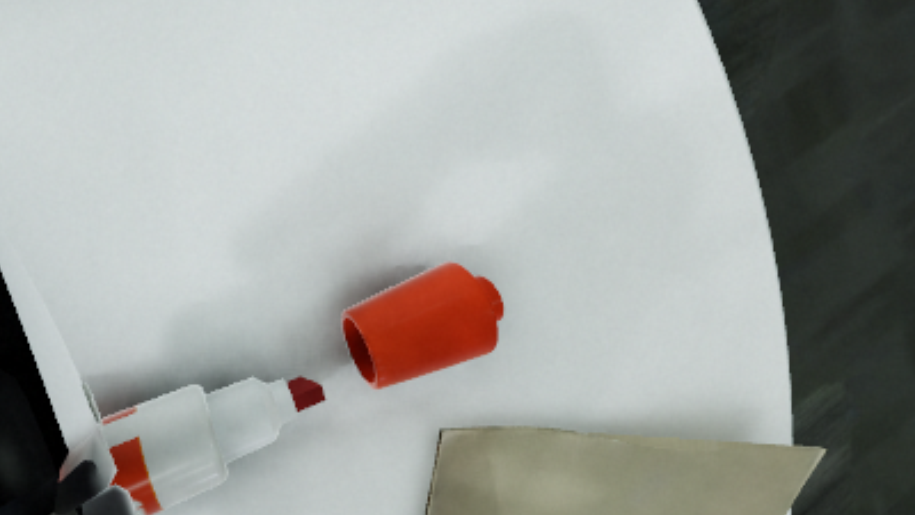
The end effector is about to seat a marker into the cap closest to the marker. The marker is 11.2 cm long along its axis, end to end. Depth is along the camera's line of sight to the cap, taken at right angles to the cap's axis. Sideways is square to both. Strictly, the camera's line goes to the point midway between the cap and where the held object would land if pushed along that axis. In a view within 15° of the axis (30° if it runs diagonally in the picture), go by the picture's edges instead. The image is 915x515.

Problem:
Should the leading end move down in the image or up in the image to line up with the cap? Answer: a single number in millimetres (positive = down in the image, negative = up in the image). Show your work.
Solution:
Leading end at [320, 388], cap at [358, 350]
Gap along the axis ≈ 8.6 mm
Pushed straight in, it lands at [363, 370]
Its miss has a component of 20.6 px down in the image
Scale that way ≈ 5.82 px/mm
Offset = 20.6 / 5.82 = 3.5 mm
Final answer: -3.5
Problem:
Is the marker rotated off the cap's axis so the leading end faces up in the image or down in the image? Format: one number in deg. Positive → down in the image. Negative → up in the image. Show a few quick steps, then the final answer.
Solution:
Leading end at [320, 388]
30 mm back along its center line: [156, 456]
If it were straight, that would be at [156, 456]
The difference has a component of 0.1 px down in the image
At about 6.5 px/mm, that's 0.1 / 6.5 = 0.0 mm
Its back end leans asin(0.0 / 30) = 0° that way
Final answer: 0
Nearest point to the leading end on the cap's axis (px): [315, 367]
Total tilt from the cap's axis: 1 degree
